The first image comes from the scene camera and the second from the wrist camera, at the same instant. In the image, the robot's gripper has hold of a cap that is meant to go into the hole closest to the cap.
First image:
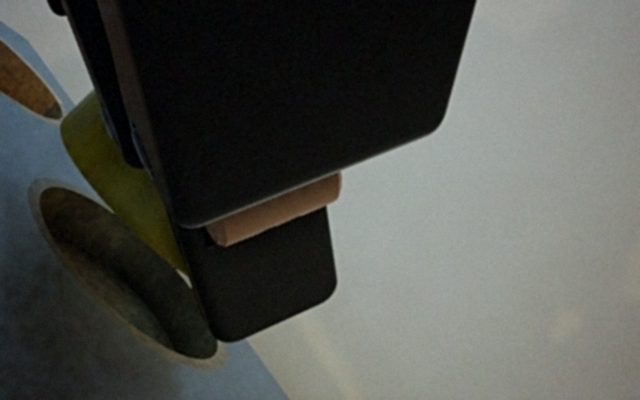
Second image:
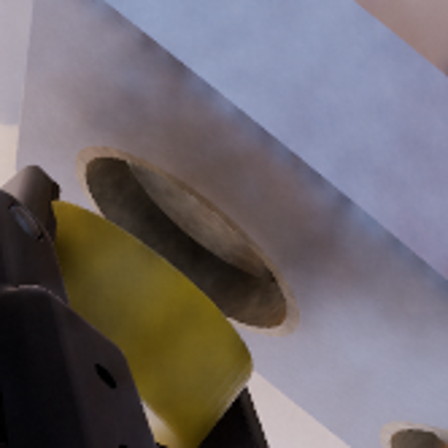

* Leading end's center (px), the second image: (147, 289)
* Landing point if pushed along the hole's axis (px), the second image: (193, 232)
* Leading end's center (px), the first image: (152, 211)
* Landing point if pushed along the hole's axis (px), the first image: (103, 259)
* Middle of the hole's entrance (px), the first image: (134, 270)
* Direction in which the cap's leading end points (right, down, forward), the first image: [-0.73, 0.69, 0.04]
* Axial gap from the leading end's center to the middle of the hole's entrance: 11.9 mm
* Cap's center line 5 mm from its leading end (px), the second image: (126, 313)
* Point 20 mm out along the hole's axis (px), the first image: (211, 195)
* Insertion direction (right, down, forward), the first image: [-0.72, 0.69, 0.04]
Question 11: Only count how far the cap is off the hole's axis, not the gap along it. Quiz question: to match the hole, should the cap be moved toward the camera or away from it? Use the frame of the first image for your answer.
Away from it
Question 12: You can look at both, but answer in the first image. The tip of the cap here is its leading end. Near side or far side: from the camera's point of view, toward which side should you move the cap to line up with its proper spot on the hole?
Far side
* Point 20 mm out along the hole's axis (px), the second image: (107, 337)
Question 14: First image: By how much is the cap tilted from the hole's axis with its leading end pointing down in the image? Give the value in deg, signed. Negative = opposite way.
0
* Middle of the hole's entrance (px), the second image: (182, 247)
